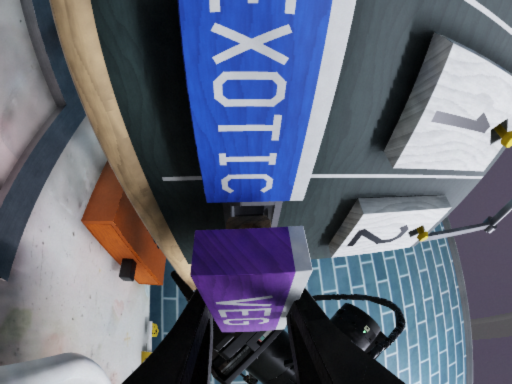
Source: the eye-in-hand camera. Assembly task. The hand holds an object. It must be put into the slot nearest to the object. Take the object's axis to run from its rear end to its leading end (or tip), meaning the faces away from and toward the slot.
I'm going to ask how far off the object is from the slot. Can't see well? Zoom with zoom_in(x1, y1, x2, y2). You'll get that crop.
zoom_in(160, 120, 370, 330)
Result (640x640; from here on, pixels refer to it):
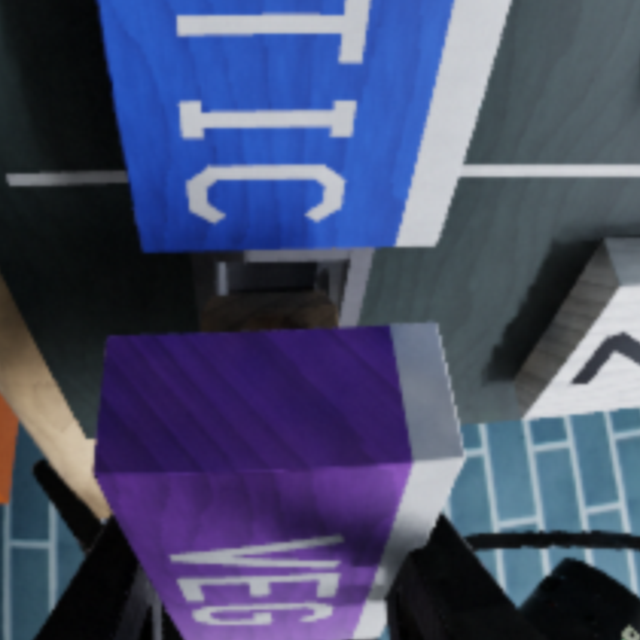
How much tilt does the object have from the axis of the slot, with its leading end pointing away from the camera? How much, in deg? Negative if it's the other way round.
7
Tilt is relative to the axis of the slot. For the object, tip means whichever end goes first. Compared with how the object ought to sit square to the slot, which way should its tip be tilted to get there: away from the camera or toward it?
Toward it
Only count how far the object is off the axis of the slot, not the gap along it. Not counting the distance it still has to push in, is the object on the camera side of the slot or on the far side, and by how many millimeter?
On the camera side, 10.8 mm.
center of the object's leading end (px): [270, 366]
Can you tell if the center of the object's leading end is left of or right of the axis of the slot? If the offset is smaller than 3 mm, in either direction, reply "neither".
neither
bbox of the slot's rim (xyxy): [217, 261, 347, 382]
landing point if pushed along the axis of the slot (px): [267, 298]
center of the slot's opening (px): [278, 330]
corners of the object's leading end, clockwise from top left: [209, 291], [327, 286], [318, 423], [227, 427]
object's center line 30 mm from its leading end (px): [280, 547]
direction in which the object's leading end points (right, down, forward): [-0.06, -0.71, 0.71]
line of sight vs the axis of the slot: 61 degrees
